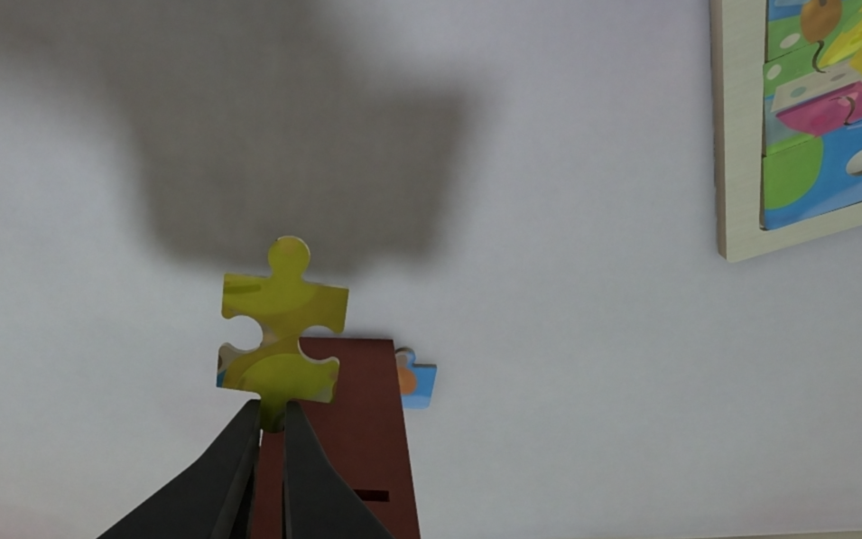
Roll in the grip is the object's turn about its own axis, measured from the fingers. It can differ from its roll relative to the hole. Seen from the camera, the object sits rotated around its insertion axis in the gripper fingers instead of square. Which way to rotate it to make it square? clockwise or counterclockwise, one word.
counterclockwise
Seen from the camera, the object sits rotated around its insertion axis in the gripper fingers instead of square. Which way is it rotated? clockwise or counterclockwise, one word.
clockwise
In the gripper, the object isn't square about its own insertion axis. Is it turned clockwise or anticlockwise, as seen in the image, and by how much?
clockwise, 5°
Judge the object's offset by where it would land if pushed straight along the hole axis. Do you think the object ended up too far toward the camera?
Yes
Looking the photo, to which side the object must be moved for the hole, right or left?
Right
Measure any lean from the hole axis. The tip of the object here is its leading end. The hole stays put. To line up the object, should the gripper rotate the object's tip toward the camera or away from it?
Rotate the tip 23° away from the camera.
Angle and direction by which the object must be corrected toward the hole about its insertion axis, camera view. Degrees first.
3° counterclockwise
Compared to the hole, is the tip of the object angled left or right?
Left.
